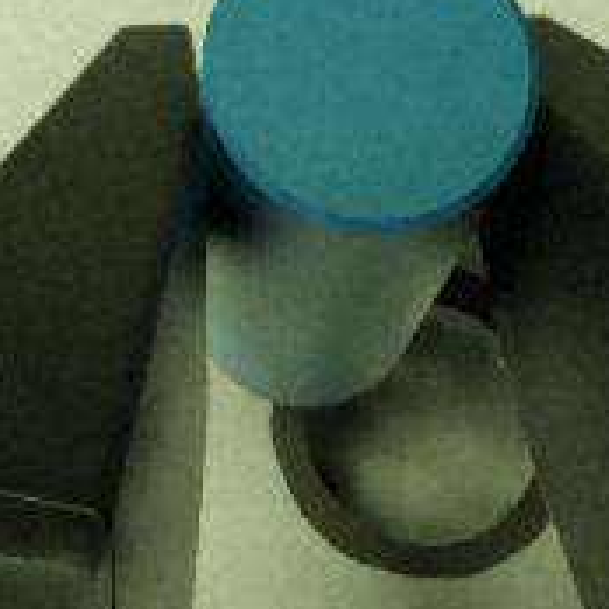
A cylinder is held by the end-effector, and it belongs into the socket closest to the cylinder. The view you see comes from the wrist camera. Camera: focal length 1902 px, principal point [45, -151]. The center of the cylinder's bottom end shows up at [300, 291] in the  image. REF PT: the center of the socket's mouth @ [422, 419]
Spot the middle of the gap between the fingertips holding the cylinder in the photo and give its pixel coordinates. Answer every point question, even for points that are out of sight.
[301, 106]
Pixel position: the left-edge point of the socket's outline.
[302, 420]
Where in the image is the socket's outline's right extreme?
[543, 418]
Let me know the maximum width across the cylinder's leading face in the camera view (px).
233 px
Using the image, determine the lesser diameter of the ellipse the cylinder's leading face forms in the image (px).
221 px
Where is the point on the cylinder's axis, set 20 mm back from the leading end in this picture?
[322, 219]
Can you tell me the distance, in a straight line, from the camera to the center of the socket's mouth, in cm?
14.6 cm
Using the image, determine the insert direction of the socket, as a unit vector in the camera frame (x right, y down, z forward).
[0.08, 0.38, 0.92]
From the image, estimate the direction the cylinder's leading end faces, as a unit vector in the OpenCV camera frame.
[0.05, 0.43, 0.90]
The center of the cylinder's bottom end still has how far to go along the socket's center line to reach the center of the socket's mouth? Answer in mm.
Can't tell exactly when looking along the axis: about 2 to 17 mm. A look from the side would help.
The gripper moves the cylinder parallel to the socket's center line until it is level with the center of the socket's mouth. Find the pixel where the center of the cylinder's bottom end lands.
[296, 307]
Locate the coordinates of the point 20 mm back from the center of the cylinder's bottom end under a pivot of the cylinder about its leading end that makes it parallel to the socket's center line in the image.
[314, 239]
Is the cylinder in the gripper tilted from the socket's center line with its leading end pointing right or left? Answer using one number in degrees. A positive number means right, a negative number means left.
-2
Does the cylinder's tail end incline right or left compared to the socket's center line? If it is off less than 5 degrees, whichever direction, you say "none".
none
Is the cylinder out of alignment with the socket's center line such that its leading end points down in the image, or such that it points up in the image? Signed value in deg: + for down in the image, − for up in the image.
3
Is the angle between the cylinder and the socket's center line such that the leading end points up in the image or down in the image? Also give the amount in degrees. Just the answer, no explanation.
down, 3 degrees
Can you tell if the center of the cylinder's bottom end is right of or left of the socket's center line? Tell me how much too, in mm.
left, 8.6 mm
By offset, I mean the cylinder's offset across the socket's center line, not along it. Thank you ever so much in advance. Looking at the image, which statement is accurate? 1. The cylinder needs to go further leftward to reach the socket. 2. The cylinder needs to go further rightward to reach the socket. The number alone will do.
2
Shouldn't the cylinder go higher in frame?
No
